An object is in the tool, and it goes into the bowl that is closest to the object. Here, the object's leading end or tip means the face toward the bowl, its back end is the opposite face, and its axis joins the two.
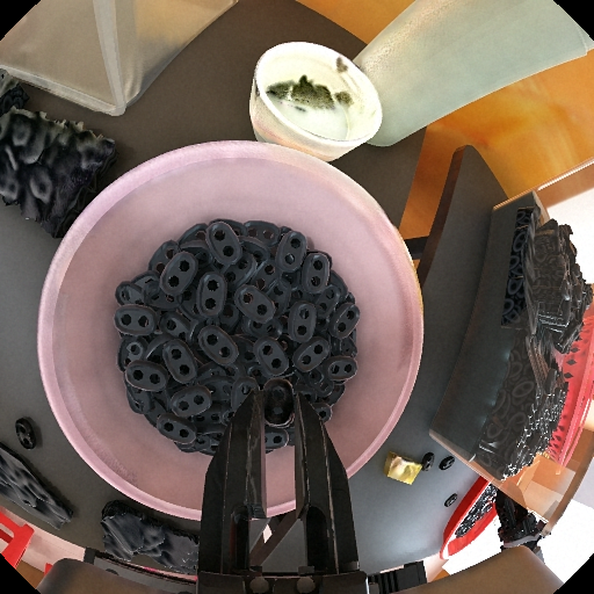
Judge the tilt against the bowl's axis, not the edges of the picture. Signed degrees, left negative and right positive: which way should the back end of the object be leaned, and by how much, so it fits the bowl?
+16°
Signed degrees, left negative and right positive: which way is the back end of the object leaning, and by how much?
-16°
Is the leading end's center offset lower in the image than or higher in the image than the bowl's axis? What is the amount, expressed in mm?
Lower, 17.9 mm
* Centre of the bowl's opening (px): (255, 359)
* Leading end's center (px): (277, 399)
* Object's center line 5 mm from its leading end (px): (277, 404)
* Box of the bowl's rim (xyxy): [58, 160, 411, 506]
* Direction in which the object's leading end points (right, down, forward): [-0.08, -0.06, 1.00]
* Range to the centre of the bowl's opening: 11.7 cm
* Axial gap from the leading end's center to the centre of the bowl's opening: 4.4 mm
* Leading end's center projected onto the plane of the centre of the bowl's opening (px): (274, 395)
